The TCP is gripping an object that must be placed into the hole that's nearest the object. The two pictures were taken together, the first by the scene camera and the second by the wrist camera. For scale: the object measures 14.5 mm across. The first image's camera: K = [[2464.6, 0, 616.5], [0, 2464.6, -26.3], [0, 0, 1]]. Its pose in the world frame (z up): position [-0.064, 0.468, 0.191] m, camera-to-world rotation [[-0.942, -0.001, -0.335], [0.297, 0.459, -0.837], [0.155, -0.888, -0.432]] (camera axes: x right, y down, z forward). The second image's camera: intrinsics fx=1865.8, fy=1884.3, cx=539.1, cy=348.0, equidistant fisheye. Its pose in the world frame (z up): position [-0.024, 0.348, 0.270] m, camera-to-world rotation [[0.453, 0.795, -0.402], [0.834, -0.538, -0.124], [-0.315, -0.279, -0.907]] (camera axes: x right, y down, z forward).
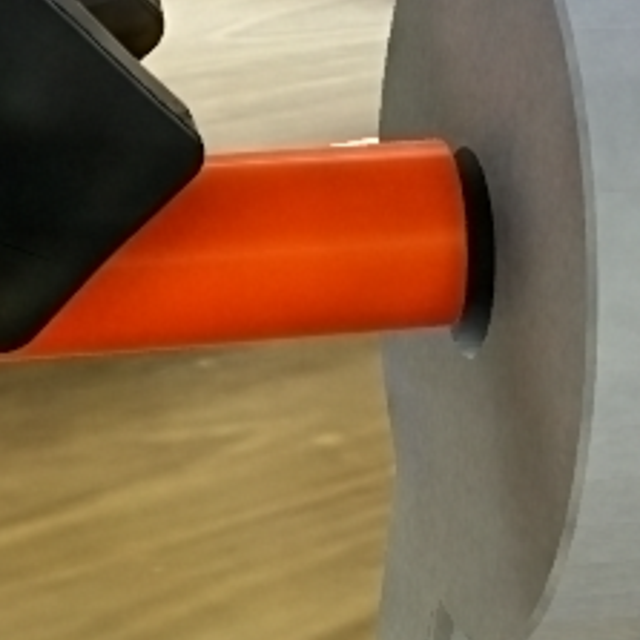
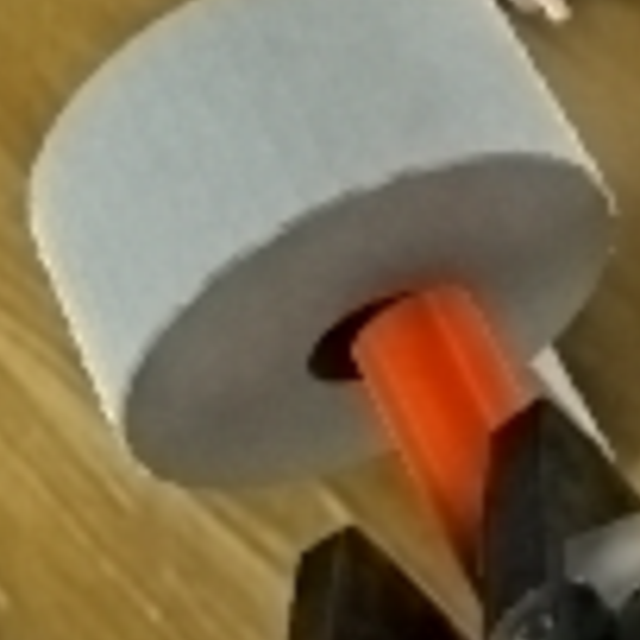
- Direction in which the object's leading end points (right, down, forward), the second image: [-0.45, -0.83, 0.34]
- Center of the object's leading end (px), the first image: (447, 231)
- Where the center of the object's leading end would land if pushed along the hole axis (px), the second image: (396, 297)
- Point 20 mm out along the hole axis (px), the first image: (221, 259)

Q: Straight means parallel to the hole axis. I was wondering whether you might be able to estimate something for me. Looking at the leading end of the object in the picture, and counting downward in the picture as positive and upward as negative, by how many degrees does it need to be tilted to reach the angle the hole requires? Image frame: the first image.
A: +2°
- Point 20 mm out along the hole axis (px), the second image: (449, 484)
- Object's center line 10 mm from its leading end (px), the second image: (448, 399)
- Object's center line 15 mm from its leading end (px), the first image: (255, 246)
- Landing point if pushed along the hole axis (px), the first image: (492, 230)

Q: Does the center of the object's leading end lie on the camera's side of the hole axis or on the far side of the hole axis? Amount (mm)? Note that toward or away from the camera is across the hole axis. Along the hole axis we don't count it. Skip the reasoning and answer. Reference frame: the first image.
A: 7.8 mm to the camera's side

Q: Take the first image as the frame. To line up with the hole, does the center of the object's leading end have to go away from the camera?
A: Yes
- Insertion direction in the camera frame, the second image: [-0.45, -0.80, 0.40]
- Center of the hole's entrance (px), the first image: (465, 251)

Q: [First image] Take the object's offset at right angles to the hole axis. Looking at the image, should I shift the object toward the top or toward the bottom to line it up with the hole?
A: Shift it toward the bottom of the image.

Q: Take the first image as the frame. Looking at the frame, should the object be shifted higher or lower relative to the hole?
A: Lower
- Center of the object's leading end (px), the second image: (410, 323)
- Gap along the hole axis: 3.6 mm
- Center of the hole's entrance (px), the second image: (375, 339)

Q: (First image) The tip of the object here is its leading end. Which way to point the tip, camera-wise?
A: Away from the camera.

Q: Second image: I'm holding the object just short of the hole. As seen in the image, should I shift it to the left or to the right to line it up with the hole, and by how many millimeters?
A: To the left, 4.3 mm

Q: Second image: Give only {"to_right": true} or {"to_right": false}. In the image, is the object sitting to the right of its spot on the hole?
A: {"to_right": true}
